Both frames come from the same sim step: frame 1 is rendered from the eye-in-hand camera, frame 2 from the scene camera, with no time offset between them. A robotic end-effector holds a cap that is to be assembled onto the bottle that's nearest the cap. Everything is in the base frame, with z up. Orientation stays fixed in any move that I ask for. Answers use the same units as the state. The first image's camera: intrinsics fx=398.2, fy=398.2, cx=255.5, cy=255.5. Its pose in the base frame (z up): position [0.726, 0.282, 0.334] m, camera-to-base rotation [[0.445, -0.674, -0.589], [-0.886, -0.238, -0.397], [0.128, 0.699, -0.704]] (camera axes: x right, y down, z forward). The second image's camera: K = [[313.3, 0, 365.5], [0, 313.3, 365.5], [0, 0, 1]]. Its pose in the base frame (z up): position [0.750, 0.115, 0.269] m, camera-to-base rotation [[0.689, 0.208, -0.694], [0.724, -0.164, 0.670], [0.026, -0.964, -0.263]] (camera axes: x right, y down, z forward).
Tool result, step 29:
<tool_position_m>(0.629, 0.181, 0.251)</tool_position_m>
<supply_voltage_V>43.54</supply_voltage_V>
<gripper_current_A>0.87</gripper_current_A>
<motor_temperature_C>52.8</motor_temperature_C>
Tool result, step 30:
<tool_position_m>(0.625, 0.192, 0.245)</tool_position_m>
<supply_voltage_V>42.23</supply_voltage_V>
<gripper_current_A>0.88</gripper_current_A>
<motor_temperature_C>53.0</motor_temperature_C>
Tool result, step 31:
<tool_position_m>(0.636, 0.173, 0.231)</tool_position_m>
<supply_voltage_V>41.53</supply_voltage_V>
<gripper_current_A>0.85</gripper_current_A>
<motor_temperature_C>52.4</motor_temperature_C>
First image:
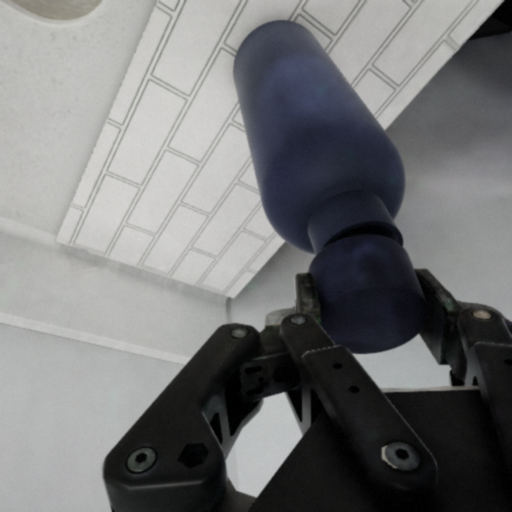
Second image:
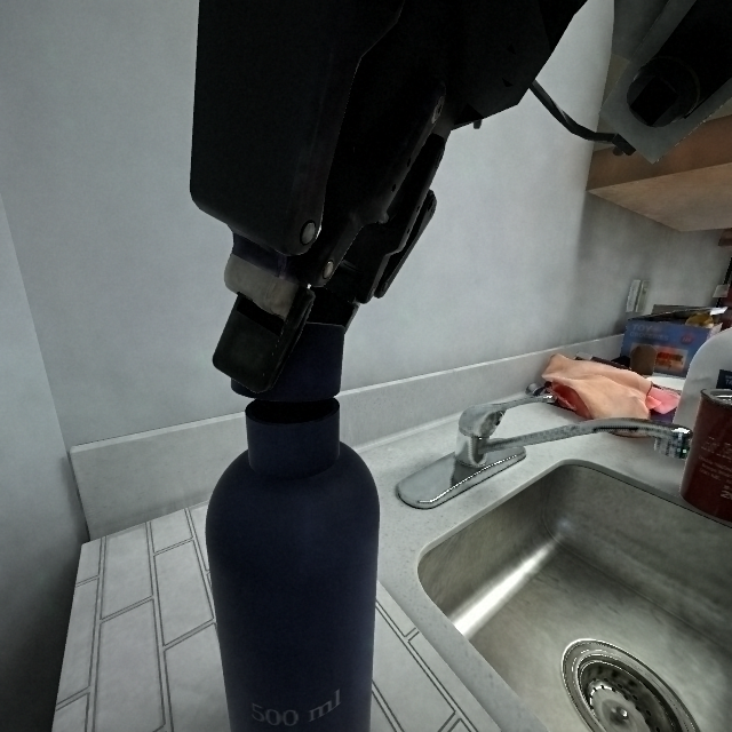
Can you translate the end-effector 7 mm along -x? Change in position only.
(-0.007, 0.000, 0.000)
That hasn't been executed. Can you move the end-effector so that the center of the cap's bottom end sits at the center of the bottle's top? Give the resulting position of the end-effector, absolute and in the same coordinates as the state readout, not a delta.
(0.641, 0.173, 0.225)
